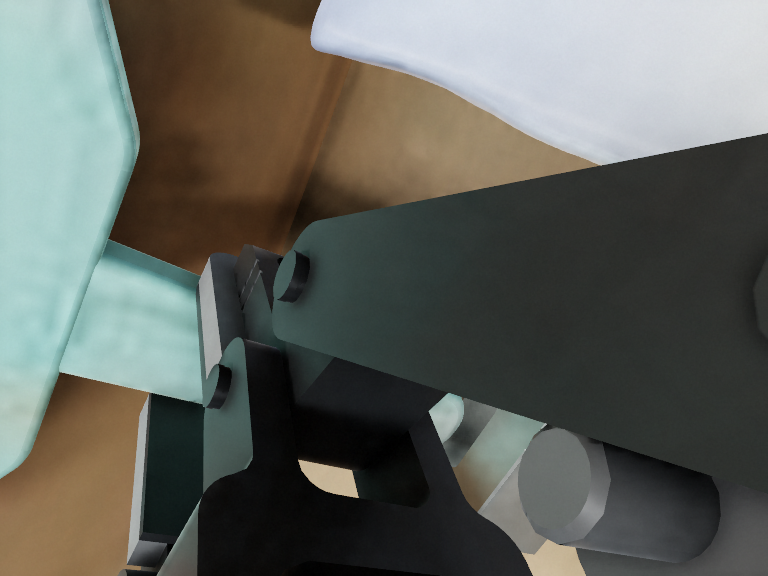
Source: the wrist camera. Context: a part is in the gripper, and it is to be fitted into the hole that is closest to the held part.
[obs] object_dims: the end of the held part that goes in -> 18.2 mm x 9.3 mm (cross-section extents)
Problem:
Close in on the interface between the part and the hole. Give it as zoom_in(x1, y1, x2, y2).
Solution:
zoom_in(390, 330, 540, 480)
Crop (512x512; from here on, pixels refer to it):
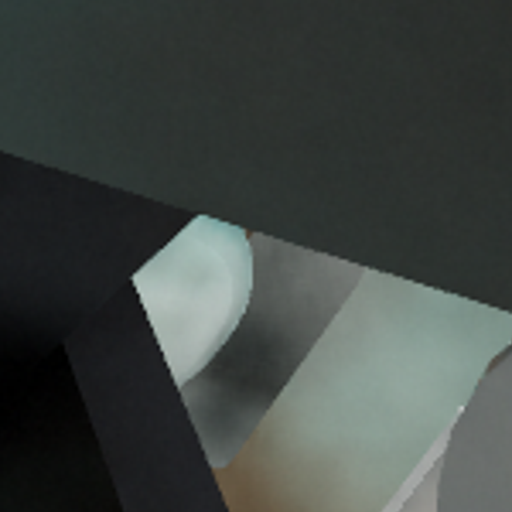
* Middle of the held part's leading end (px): (212, 302)
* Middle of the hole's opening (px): (265, 312)
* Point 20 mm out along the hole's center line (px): (4, 242)
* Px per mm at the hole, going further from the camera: 8.8
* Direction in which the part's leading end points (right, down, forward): [0.84, 0.33, 0.43]
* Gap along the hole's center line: 2.8 mm
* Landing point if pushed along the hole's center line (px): (246, 311)
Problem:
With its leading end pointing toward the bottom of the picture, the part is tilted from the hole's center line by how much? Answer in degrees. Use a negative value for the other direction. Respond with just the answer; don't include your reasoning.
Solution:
2
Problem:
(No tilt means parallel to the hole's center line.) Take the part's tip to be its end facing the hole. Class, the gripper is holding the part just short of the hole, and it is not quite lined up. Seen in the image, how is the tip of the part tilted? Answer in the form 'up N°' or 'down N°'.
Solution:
down 2°
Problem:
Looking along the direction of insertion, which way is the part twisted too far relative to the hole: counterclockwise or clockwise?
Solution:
counterclockwise
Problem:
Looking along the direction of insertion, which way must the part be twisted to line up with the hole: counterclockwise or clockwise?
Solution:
clockwise
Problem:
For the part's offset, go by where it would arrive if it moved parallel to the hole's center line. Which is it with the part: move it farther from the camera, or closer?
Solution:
Move it closer to the camera, 2.2 mm.
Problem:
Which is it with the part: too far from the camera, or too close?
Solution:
Too far from the camera, 2.2 mm.
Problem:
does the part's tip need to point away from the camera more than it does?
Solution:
no
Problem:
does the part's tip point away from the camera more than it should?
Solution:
yes
